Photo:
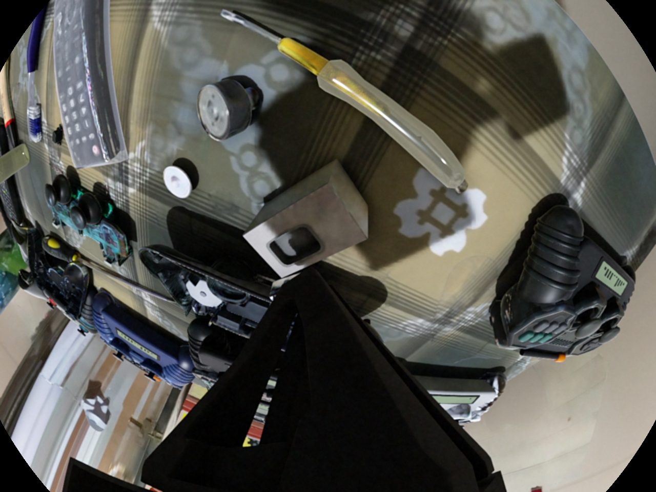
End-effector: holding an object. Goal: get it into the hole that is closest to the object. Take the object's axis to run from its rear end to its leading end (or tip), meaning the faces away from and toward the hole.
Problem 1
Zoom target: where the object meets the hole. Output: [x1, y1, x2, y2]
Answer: [230, 220, 360, 350]
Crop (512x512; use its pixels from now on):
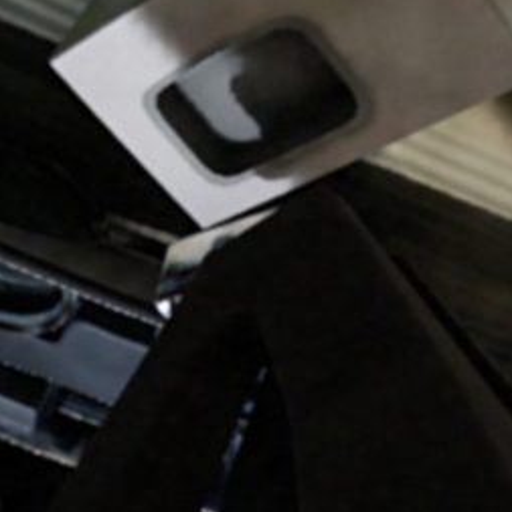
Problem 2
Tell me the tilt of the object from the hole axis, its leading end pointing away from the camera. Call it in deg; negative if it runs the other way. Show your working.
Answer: If it were straight, the object would be seen about 47° from end-on
It's seen about 53° from end-on
Its rear end leans 53 - 47 = 6° away from the camera, so its leading end points towards the camera
=> -6
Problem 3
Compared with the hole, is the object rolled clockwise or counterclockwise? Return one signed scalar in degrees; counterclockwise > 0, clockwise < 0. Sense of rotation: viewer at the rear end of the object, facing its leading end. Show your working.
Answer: Across its leading end, its midline runs from (228, 218) to (297, 288)
Matched to the hole, that would run from (228, 218) to (298, 288)
So it's rolled about 0°
=> 0
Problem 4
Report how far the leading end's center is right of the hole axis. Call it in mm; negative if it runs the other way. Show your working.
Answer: Leading end at (264, 254), hole at (252, 104)
Gap along the axis ≈ 18.5 mm
Pushed straight in, it lands at (300, 140)
Its miss has a component of 57.3 px right
Scale that way ≈ 8.96 px/mm
Offset = 57.3 / 8.96 = 6.4 mm
=> +6.4
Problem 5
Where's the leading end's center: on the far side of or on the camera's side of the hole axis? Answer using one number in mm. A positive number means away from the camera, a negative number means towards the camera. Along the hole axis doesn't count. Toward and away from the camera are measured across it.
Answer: +2.5
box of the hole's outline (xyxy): [140, 12, 370, 184]
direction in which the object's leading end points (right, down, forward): [0.19, -0.65, 0.74]
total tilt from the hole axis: 7°
